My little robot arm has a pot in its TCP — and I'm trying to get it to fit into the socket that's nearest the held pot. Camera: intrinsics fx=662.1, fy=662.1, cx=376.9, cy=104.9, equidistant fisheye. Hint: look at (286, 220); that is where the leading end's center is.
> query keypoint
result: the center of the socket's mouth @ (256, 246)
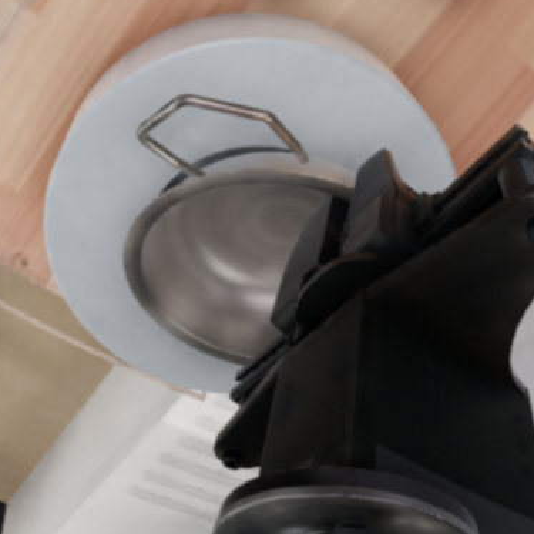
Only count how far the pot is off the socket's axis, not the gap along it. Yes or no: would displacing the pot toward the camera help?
No
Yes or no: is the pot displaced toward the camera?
Yes
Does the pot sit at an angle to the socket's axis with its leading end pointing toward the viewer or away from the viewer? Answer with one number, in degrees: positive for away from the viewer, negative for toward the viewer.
-13
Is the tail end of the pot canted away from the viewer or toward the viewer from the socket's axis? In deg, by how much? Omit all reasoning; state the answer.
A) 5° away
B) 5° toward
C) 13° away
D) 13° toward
C
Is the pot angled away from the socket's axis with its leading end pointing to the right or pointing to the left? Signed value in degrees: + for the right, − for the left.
14
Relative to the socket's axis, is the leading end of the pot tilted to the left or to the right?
Right
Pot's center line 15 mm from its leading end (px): (282, 254)
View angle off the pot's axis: 46°
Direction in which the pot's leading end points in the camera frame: [-0.02, -0.58, 0.81]
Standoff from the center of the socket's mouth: 6.9 mm
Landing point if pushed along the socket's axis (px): (283, 210)
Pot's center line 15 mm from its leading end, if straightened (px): (292, 245)
